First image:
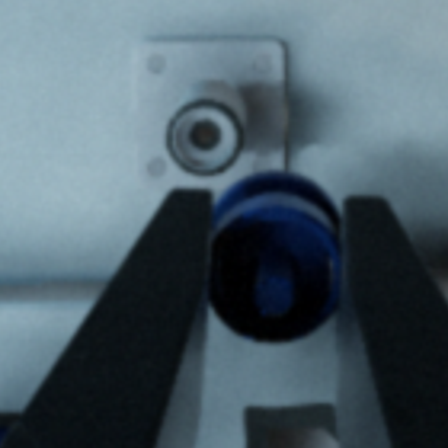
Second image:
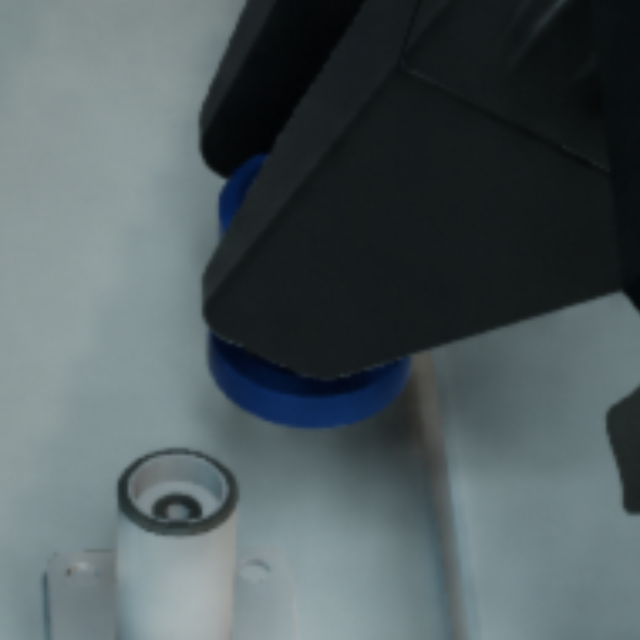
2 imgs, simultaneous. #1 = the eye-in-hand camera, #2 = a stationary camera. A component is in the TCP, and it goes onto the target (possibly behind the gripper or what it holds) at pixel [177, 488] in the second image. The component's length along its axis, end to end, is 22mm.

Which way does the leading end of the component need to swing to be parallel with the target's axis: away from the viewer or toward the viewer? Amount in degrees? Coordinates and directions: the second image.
Away, 0.2°
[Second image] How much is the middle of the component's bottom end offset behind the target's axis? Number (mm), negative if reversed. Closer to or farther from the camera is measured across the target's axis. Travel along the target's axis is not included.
8
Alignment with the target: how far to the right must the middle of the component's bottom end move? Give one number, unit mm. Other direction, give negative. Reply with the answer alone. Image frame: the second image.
-9
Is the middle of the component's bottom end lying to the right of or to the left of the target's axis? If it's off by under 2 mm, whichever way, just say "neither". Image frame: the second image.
Right
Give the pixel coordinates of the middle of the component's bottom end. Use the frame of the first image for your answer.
(274, 236)
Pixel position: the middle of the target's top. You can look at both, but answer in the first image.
(204, 138)
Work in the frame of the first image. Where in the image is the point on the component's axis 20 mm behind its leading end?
(275, 292)
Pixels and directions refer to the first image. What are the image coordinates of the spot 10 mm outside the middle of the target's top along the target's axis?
(199, 157)
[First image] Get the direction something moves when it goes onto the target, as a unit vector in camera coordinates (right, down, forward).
[-0.05, -0.08, 1.00]
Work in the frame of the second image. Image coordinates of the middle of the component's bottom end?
(309, 361)
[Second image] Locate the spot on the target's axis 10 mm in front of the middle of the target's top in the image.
(180, 385)
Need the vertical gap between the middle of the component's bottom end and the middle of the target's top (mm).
5 mm
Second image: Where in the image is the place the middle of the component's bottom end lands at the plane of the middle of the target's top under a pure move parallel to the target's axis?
(306, 409)
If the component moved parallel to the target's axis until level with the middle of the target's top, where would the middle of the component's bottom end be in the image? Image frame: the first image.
(274, 225)
